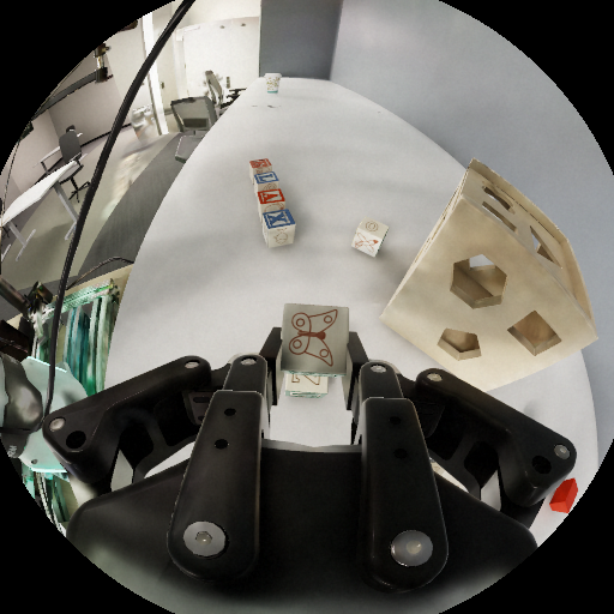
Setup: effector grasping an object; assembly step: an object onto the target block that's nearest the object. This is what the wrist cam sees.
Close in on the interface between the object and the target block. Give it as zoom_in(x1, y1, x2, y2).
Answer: zoom_in(260, 300, 380, 420)
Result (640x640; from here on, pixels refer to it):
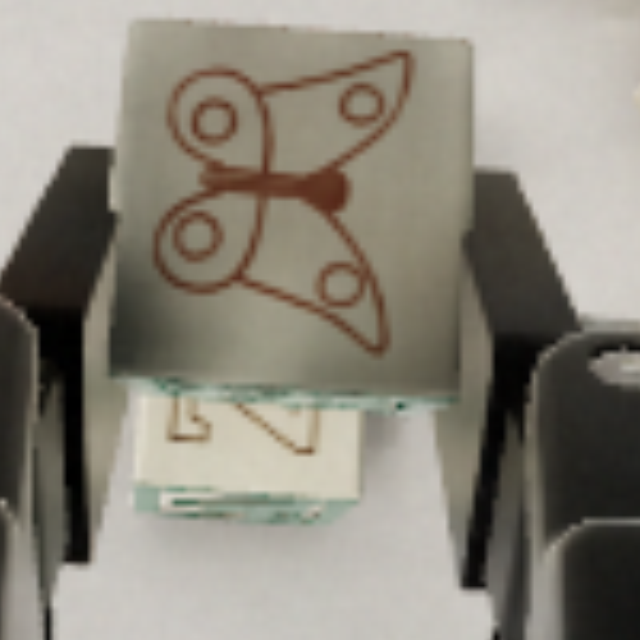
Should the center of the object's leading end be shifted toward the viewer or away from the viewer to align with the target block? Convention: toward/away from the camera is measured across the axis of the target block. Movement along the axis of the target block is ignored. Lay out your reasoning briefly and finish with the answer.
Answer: Leading end at [289, 261], target block at [255, 379]
Gap along the axis ≈ 36.2 mm
Pushed straight on, it lands at [258, 350]
Its miss has a component of 28.8 px away from the viewer
Scale that way ≈ 7.32 px/mm
Offset = 28.8 / 7.32 = 3.9 mm
Answer: Toward
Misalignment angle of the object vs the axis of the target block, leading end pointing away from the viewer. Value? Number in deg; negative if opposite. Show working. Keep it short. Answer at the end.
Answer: Leading end at [289, 261]
30 mm back along its center line: [294, 201]
If it were straight, that would be at [331, 141]
The difference has a component of 65.1 px toward the viewer
At about 11.22 px/mm, that's 65.1 / 11.22 = 5.8 mm
Its top leans asin(5.8 / 30) = 11° that way, so its leading end points away from the viewer
Answer: 11
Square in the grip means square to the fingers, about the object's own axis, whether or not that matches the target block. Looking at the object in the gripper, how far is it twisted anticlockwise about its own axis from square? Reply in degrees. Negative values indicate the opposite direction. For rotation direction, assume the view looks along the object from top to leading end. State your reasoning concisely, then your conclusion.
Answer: Across its leading end, its midline runs from [147, 251] to [432, 269]
Square in the fingers, that would run from [147, 253] to [432, 267]
So it's rolled about 1° clockwise
Answer: -1
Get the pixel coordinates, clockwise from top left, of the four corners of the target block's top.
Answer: [151, 258], [371, 277], [364, 502], [130, 485]
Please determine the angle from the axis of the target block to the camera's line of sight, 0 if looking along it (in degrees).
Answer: 14°
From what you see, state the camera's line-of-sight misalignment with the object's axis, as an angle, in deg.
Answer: 9°
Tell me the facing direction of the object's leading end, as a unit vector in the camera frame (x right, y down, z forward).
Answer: [0.02, 0.34, 0.94]
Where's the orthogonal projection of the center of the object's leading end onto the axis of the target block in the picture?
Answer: [286, 297]
